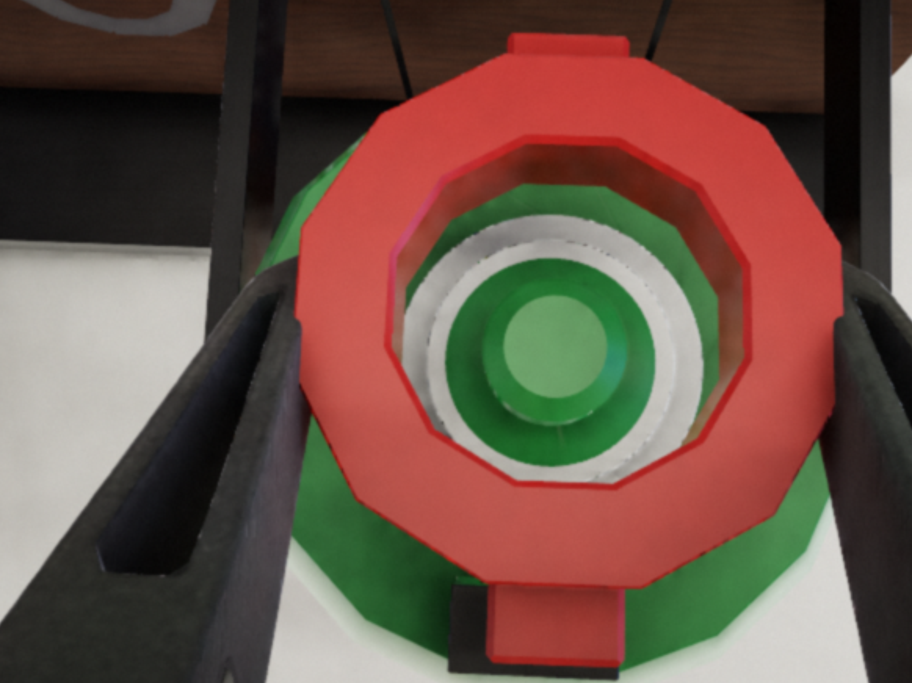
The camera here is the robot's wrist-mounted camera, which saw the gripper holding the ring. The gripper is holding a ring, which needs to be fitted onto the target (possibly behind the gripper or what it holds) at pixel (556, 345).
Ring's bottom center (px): (560, 334)
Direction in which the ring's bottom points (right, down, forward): [0.00, 0.21, 0.98]
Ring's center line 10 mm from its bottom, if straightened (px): (564, 322)
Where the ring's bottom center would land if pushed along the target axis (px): (557, 343)
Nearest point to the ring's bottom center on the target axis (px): (559, 336)
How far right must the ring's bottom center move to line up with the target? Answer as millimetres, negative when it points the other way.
-0.2
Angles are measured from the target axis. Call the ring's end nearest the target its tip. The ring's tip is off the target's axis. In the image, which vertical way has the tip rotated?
Down
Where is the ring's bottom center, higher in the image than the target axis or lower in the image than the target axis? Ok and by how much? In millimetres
Higher, 0.3 mm
